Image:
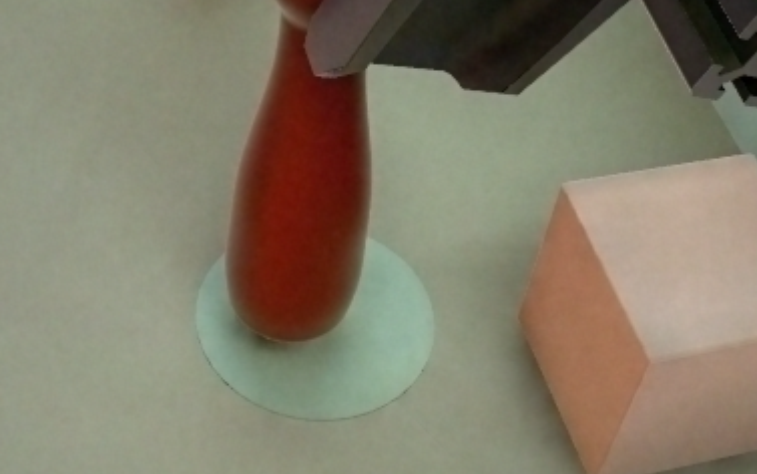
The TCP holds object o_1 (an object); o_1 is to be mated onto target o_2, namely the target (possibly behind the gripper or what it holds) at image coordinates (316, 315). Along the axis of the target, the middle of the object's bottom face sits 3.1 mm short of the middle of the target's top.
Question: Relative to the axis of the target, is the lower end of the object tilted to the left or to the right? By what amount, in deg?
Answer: 0°
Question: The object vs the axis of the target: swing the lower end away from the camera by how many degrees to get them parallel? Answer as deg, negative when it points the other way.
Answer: 2
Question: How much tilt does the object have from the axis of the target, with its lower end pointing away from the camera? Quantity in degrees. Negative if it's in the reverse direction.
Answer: -2
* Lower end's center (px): [288, 296]
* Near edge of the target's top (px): [301, 417]
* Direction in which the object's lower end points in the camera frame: [-0.13, 0.70, 0.71]
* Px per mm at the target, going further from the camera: 5.7
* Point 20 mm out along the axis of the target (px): [331, 225]
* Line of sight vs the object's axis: 39°
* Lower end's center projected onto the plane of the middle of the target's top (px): [287, 309]
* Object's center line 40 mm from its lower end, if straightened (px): [317, 97]
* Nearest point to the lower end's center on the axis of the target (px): [318, 302]
